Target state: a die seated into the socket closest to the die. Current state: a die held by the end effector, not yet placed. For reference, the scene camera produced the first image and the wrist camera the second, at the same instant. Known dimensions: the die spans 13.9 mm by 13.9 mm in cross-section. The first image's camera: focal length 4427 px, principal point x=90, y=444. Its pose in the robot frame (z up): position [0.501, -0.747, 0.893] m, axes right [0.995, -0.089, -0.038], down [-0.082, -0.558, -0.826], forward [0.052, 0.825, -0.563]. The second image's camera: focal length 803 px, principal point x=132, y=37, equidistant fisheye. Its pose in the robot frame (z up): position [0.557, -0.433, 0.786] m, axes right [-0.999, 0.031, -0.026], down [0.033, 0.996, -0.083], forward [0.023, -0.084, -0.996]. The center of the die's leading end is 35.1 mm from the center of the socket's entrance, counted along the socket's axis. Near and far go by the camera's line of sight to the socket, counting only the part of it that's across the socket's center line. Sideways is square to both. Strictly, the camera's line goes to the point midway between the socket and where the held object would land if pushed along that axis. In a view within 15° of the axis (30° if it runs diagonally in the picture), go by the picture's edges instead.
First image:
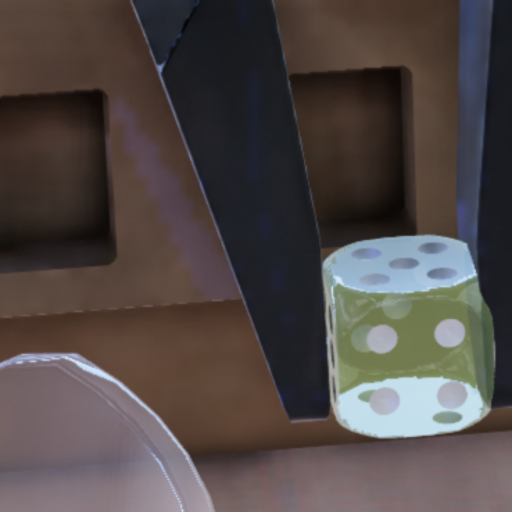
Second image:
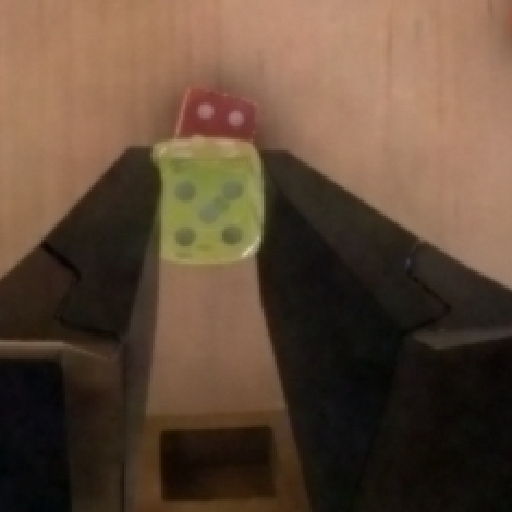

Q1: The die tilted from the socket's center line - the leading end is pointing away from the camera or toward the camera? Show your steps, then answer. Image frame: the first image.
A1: If it were straight, the die would be seen about 21° from end-on
It's seen about 24° from end-on
Its tail end leans 24 - 21 = 3° away from the camera, so its leading end points toward the camera
=> Toward
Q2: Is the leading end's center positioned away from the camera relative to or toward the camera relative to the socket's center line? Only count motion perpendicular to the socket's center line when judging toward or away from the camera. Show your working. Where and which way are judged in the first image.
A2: The first image: leading end at x=396, y=305, socket at x=323, y=160
The second image: leading end at x=204, y=247, socket at x=219, y=461
Let g be the gap along the axis, d the offset away from the first image's camera, and s the offset to the right in the first image
s ≈ 1.1 mm
In the first image it looks 14.6 mm out along the axis: 0.33 g + 0.94 d = 14.6
In the second image it looks 29.1 mm out along the axis: 0.78 g + 0.56 d - 0.26 s = 29.1
Solving: g = 35.5 mm, d = 3.1 mm
=> Away
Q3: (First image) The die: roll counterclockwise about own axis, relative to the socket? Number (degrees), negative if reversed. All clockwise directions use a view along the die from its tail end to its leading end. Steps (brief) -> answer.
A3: Across its leading end, its midline runs from x=320, y=312 to x=473, y=298
Matched to the socket, that would run from x=320, y=311 to x=473, y=299
So it's rolled about 1° counterclockwise
=> 1
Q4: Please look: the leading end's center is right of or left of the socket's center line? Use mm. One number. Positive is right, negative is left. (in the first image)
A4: 1.1
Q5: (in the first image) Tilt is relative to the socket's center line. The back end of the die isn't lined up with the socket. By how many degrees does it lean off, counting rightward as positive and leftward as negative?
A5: -2°
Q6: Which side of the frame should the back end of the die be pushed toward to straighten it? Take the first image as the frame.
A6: Right
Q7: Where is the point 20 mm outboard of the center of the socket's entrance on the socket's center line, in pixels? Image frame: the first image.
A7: x=350, y=226
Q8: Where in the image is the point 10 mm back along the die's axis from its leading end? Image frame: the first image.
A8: x=411, y=349
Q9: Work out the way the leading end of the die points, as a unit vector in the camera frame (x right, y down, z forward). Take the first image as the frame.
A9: [-0.06, -0.42, 0.91]
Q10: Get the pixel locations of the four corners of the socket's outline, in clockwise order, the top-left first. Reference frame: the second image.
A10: x=159, y=430, x=271, y=424, x=287, y=495, x=160, y=502
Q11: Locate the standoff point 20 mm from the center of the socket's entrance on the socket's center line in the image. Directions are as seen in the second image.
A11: x=221, y=351
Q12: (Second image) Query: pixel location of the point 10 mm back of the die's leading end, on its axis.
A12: x=204, y=176
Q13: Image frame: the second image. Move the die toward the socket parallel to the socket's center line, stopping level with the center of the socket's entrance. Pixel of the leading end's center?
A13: x=204, y=452
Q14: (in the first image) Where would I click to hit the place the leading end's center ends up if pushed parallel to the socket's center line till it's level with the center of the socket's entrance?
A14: x=345, y=185
